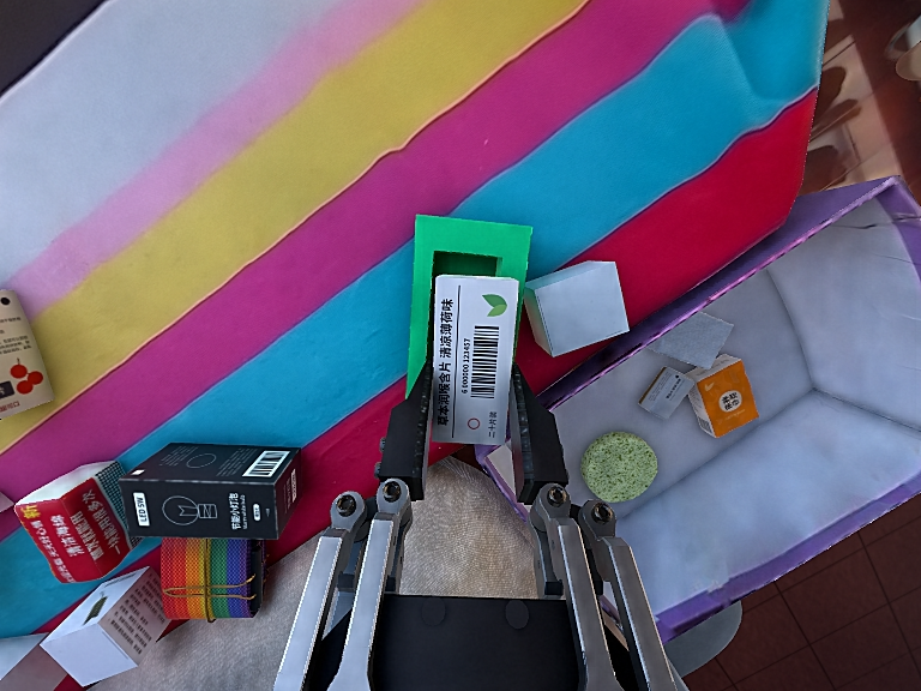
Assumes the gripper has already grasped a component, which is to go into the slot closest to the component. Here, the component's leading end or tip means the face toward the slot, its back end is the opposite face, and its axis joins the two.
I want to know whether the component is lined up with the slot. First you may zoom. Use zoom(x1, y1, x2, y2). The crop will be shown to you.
zoom(330, 190, 610, 470)
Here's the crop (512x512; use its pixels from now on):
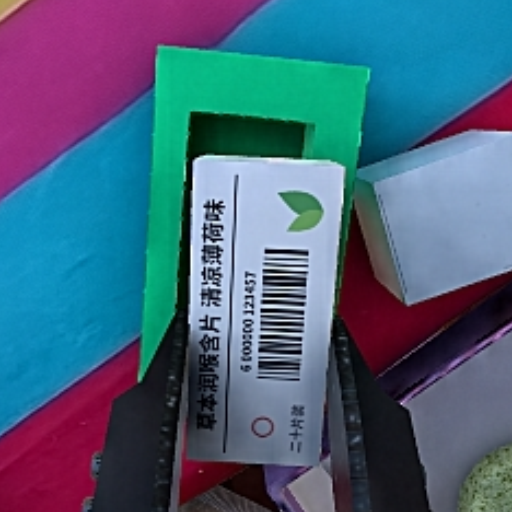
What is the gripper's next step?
Tilt the component's back end 5 degrees right, pivoting on its leading end. Roll it 3 degrees clockwise, as seen from its back end. Shift the component 4.8 mm left and 9.9 mm toward the top of the picture. Then guide it straight in.
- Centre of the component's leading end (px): (259, 294)
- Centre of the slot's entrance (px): (240, 252)
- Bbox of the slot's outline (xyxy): [170, 110, 316, 378]
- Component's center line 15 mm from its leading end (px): (260, 309)
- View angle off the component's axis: 15 degrees
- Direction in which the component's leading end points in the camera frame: [0.03, -0.24, 0.97]
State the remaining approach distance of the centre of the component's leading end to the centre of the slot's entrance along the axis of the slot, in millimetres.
Hard to tell from nearly end-on: probably 0 to 12 mm. A look from the side would help.
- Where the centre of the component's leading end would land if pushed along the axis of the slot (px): (256, 286)
